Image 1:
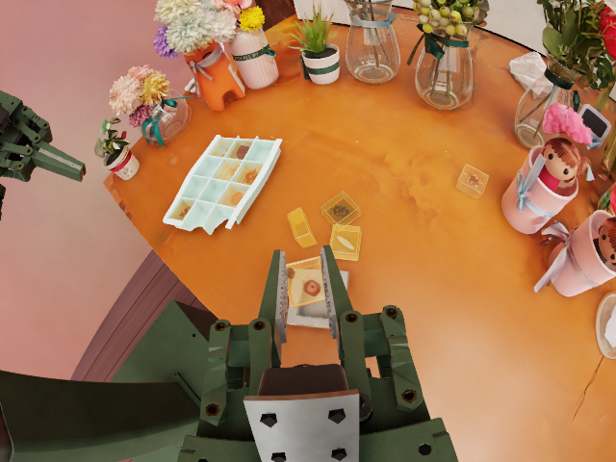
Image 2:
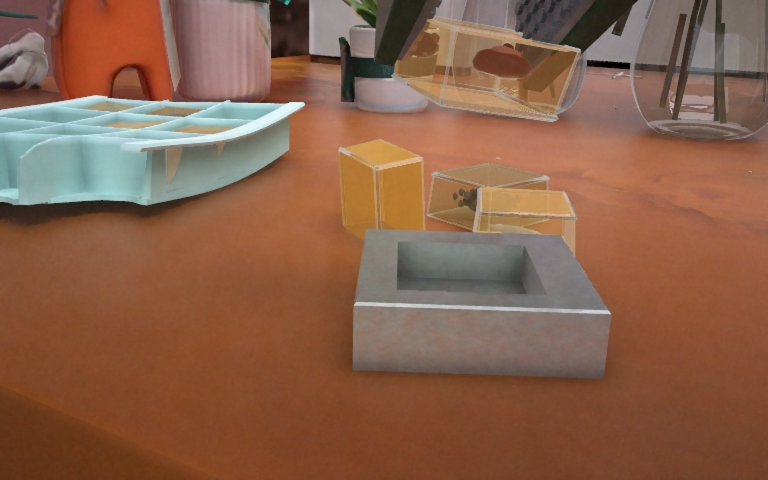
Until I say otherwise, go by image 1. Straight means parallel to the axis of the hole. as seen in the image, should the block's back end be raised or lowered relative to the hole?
it should be raised.
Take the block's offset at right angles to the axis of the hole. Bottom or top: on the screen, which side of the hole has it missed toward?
top
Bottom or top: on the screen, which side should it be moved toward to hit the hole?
bottom
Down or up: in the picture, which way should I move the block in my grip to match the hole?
down
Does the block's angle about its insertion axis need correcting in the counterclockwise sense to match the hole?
No.
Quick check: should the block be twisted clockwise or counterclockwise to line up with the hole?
clockwise
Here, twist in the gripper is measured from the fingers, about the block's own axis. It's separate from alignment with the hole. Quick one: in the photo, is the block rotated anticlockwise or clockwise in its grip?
It's rotated anticlockwise in its grip.
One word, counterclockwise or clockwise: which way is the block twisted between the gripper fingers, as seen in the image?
counterclockwise
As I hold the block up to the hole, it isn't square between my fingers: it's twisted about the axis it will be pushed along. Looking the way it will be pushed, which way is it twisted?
Counterclockwise
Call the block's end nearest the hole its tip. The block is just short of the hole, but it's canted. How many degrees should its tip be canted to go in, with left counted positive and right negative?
-9°
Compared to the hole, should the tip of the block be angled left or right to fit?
Right.
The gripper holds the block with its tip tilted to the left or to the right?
The tip is tilted to the left.
